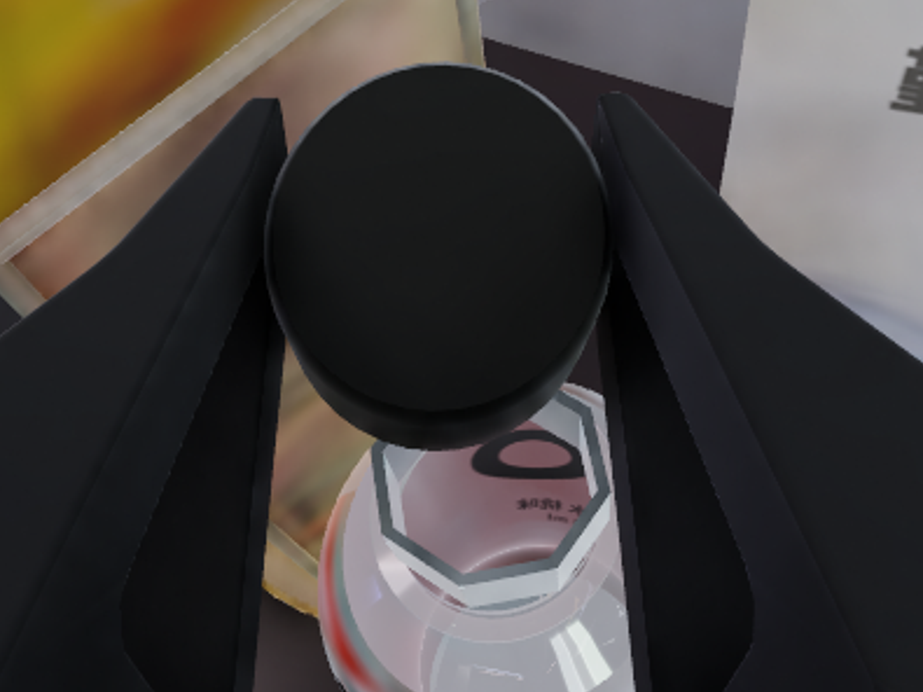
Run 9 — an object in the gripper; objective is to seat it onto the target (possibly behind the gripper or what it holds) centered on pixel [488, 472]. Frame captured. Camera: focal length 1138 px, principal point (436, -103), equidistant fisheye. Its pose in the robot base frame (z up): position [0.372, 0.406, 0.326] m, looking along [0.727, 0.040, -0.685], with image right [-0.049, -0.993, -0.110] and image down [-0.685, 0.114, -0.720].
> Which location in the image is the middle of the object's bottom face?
(439, 281)
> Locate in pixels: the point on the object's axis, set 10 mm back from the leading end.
(439, 254)
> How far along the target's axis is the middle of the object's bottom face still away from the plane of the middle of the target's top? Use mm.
27 mm
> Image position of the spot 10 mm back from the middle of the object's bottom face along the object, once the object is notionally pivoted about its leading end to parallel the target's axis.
(427, 231)
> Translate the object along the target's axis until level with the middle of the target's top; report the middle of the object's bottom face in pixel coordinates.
(464, 384)
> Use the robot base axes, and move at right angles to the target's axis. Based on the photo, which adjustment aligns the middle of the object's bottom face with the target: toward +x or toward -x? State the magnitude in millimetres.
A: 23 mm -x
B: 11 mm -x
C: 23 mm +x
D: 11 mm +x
B
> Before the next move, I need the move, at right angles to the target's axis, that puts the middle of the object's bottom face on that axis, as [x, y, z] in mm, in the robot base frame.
[-11.2, -1.9, 0.0]
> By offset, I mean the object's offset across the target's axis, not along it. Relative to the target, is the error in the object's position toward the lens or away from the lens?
Away from the lens
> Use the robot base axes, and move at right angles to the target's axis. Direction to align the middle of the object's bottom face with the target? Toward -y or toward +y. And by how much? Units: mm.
2 mm -y
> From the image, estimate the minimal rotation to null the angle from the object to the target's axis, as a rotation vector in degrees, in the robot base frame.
[-5, 13, 0]
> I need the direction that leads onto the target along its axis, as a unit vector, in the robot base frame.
[0.00, 0.00, -1.00]
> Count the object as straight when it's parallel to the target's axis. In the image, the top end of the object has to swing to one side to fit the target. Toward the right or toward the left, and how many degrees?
Toward the left, 3°
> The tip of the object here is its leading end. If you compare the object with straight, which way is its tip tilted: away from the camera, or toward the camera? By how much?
Away from the camera, 14 degrees
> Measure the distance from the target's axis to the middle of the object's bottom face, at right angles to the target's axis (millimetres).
11
